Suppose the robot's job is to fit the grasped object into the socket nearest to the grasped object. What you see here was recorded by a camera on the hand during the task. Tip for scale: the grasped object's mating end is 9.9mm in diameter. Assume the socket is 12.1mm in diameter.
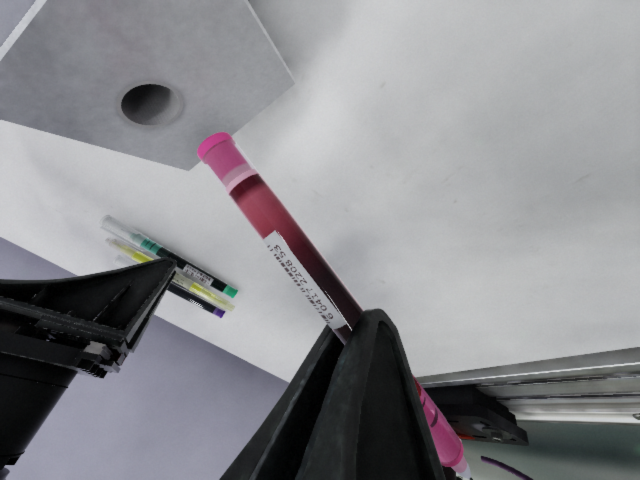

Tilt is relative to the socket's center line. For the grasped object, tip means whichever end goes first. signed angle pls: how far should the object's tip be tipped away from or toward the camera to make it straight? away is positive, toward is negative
+8°
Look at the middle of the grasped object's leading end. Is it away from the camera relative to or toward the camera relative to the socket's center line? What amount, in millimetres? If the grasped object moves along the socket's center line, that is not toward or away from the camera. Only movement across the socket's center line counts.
4 mm away
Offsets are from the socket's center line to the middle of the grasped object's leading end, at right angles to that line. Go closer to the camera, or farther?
Closer.
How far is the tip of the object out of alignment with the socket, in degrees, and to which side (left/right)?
8 degrees, left
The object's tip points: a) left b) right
a
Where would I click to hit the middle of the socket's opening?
(152, 106)
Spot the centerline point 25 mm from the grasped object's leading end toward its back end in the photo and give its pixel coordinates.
(273, 222)
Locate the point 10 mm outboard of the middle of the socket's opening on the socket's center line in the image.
(172, 142)
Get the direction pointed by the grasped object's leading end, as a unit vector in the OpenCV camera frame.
[-0.60, -0.79, -0.11]
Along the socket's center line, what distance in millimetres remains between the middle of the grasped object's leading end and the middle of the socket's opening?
11 mm
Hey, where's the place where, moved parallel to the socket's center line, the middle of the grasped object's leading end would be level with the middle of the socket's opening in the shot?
(192, 107)
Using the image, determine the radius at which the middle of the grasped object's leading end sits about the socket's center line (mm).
9
